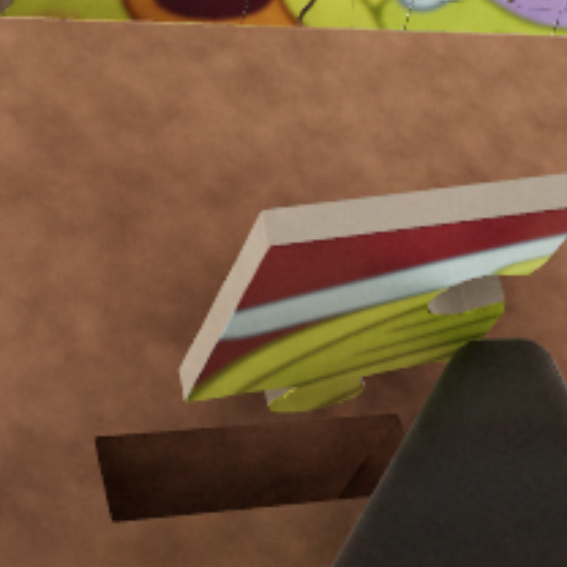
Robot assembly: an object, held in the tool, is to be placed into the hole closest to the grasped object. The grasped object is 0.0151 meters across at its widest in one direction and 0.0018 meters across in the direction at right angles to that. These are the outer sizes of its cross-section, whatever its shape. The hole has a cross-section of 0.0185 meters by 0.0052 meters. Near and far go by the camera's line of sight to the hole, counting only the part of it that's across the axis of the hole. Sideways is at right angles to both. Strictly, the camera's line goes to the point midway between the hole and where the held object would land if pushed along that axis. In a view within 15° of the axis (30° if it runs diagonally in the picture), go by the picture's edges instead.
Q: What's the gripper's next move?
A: Tilt the object's tail end 15.5° farther from the camera, pivoting on its leading end. Then push it straight in.

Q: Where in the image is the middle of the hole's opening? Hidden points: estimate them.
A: (262, 464)

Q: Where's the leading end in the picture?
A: (304, 394)

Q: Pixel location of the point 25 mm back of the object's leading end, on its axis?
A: (431, 208)

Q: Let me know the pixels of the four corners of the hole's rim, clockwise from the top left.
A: (93, 436), (398, 413), (422, 491), (111, 522)

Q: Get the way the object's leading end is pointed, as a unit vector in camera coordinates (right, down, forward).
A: [-0.34, 0.49, 0.80]

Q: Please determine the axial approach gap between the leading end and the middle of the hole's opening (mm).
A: 7.4 mm

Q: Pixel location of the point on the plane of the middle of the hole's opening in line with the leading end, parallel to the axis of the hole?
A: (259, 466)
